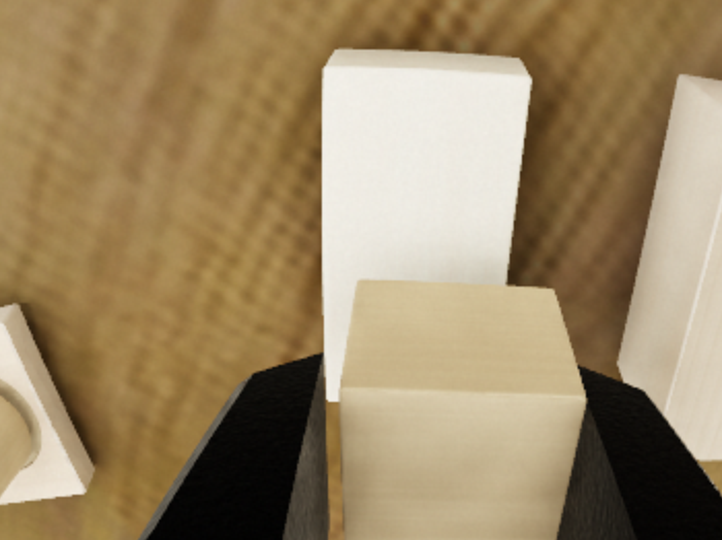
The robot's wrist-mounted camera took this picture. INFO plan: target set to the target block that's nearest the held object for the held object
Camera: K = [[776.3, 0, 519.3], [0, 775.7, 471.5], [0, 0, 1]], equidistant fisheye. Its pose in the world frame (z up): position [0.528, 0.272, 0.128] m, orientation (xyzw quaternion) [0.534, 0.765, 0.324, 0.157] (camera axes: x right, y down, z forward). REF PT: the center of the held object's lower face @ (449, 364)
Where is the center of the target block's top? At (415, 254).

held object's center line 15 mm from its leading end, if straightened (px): (453, 426)
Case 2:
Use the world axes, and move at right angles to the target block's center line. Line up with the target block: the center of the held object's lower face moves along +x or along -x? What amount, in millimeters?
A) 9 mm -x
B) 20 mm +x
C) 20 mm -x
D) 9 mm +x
A
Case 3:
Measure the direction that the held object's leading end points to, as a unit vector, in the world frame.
[0.02, 0.01, -1.00]
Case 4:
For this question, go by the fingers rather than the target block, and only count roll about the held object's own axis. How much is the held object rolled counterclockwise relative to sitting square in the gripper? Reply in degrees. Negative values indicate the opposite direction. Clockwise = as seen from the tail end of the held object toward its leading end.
0
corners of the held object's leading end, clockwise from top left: (356, 276), (555, 286), (529, 441), (356, 435)
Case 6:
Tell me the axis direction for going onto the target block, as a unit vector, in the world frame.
[0.00, 0.00, -1.00]
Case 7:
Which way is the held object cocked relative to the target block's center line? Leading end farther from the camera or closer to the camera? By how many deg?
1° farther
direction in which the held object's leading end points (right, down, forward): [-0.10, -0.65, 0.75]
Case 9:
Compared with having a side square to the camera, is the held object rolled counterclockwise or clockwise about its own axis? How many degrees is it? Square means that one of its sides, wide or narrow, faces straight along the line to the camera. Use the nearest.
6° clockwise
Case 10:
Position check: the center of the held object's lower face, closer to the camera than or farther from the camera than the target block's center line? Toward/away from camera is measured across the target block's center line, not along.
farther
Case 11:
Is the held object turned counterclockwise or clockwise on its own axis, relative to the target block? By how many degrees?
0°
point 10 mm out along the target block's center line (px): (415, 283)
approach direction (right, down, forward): [-0.11, -0.66, 0.74]
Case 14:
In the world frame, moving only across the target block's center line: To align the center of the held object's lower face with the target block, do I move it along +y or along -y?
-y
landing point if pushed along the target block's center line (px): (446, 312)
